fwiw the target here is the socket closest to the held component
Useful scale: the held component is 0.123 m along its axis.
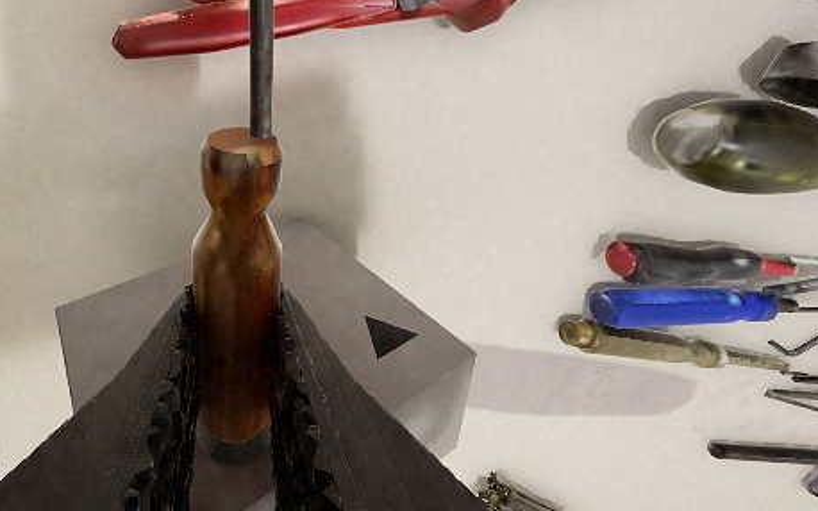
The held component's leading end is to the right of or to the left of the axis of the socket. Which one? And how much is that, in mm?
right, 0.1 mm
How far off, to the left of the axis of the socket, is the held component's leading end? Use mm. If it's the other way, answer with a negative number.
-0.1
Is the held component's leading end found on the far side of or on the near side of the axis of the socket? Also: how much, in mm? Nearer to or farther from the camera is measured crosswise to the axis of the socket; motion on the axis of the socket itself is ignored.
near side, 0.3 mm
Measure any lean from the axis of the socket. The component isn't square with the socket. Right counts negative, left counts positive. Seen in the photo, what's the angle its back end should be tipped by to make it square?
5°
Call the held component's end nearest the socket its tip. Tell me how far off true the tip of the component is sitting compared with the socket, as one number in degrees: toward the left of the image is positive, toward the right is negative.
5°
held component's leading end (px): [234, 411]
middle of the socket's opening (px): [235, 423]
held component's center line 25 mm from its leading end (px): [236, 328]
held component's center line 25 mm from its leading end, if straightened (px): [225, 329]
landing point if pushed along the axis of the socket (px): [235, 424]
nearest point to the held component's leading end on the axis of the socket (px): [233, 409]
